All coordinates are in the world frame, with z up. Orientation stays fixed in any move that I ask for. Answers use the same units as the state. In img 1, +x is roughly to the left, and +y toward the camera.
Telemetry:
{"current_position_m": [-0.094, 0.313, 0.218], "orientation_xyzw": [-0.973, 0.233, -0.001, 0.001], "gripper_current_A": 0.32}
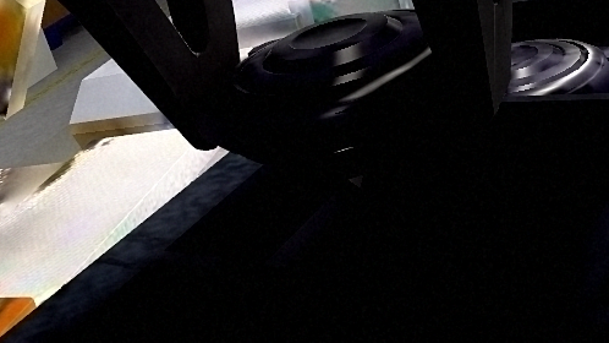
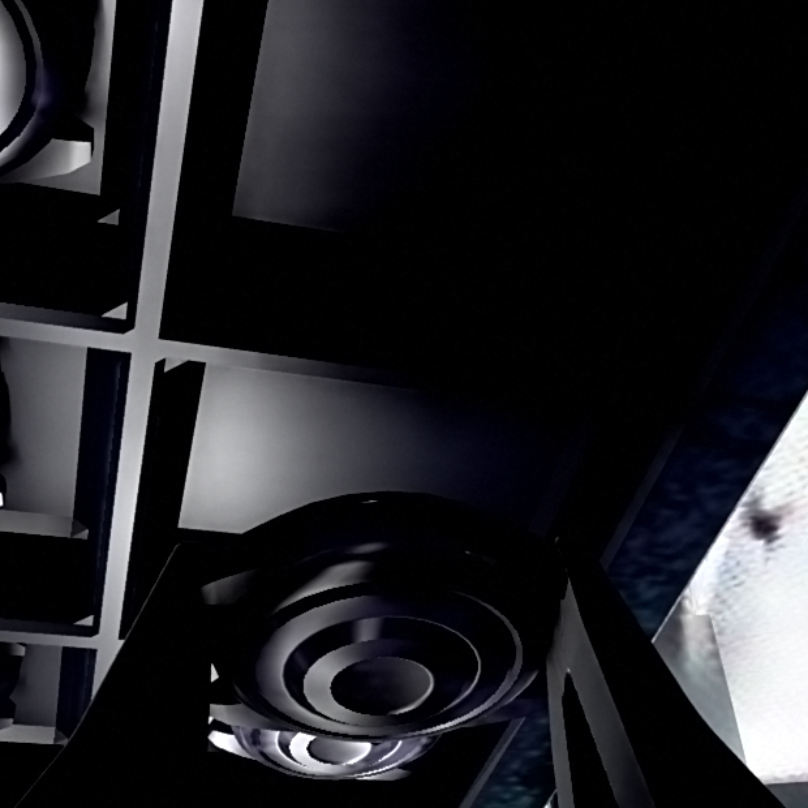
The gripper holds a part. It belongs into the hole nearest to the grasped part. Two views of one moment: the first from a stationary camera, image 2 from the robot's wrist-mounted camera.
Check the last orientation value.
[-0.973, 0.233, -0.001, 0.001]
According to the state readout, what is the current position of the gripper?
[-0.094, 0.313, 0.218]
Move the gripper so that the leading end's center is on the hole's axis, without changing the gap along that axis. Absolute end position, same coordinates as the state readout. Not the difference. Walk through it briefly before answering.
Now at [-0.094, 0.313, 0.218]
Move by [-0.007, -0.016, 0.000]
x: -0.094 - 0.007 = -0.101
y: 0.313 - 0.016 = 0.297
z: 0.218 + 0.000 = 0.218
So: [-0.101, 0.297, 0.218]
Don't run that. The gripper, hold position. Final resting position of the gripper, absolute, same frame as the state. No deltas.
[-0.094, 0.313, 0.218]
